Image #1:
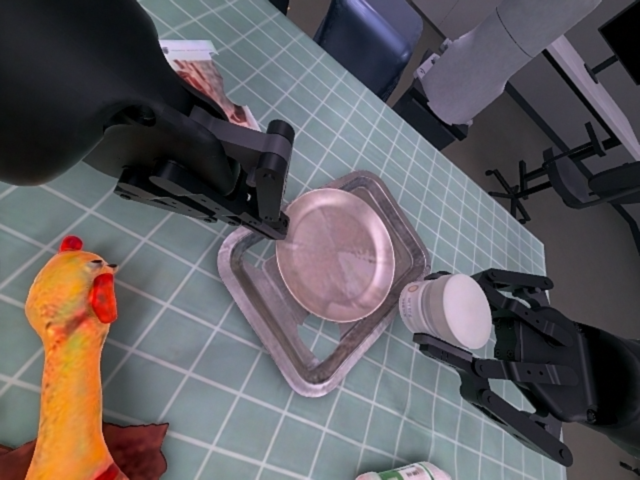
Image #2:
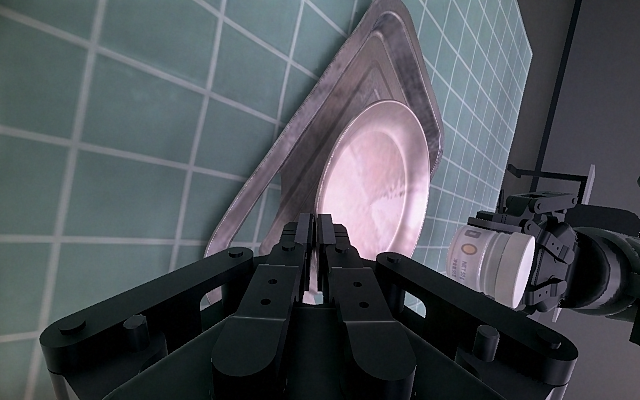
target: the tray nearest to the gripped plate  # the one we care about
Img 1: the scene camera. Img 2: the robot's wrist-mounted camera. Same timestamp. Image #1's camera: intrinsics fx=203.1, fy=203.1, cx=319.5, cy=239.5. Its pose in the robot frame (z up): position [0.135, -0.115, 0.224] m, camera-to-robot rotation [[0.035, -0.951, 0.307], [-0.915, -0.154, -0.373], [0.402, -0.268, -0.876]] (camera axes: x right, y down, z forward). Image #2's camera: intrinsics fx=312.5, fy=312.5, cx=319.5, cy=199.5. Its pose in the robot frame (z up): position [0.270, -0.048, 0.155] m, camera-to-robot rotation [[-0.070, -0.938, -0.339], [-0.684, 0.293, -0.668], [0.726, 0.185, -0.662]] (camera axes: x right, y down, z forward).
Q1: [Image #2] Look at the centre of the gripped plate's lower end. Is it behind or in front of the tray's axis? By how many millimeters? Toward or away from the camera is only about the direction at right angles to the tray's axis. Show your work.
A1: Image #2: leading end at (369, 204), tray at (366, 189)
Image #1: leading end at (337, 252), tray at (348, 258)
Let g be the gap along the axis, d the offset away from image #2's camera, and s the offset downward in image #2
s ≈ 10.7 mm
In image #2 it looks 4.3 mm out along the axis: 0.83 g + 0.55 d - 0.01 s = 4.3
In image #1 it looks -10.2 mm across the axis (down is positive): 0.73 d + 0.68 s = -10.2
Solving: g = 21.2 mm, d = -23.9 mm
=> in front, 23.9 mm
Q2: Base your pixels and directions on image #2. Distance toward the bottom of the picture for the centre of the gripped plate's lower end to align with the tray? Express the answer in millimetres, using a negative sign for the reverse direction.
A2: -10.7
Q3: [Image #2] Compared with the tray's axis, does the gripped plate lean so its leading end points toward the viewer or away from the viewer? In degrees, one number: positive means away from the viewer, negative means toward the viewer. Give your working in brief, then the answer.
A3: If it were straight, the gripped plate would be seen about 57° from end-on
It's seen about 58° from end-on
Its tail end leans 58 - 57 = 1° away from the viewer, so its leading end points toward the viewer
=> -1
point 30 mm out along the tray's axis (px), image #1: (362, 253)
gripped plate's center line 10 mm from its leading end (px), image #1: (342, 250)
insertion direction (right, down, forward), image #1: [-0.40, 0.27, 0.88]
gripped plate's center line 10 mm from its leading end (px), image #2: (382, 207)
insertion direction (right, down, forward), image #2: [-0.73, -0.19, 0.66]
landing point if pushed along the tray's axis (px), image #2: (345, 199)
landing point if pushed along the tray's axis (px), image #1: (328, 256)
